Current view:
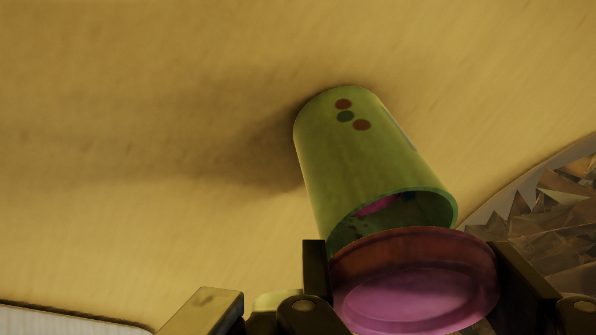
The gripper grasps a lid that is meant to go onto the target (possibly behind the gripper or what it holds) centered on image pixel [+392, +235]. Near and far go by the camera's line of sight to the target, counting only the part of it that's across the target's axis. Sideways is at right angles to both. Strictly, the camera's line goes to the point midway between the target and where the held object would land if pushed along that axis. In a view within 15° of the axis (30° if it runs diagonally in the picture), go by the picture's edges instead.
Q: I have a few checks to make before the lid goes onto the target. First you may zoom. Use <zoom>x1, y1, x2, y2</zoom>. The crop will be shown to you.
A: <zoom>250, 25, 560, 335</zoom>
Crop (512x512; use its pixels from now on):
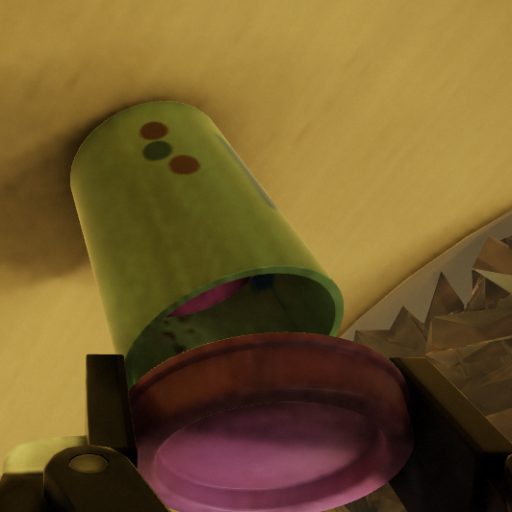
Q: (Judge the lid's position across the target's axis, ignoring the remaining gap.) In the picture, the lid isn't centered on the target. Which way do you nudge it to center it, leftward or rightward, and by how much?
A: Rightward, 1 mm
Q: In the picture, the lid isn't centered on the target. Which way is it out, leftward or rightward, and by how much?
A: Leftward, 1 mm
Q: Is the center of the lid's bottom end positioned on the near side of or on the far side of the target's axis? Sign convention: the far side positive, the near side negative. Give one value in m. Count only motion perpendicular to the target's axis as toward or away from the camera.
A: -0.006
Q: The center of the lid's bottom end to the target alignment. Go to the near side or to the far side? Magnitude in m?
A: 0.006 m to the far side
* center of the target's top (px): [234, 348]
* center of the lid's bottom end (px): [260, 413]
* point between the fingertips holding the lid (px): [250, 402]
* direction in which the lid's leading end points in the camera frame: [-0.01, -0.75, 0.66]
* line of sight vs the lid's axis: 61°
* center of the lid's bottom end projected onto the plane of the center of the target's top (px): [222, 333]
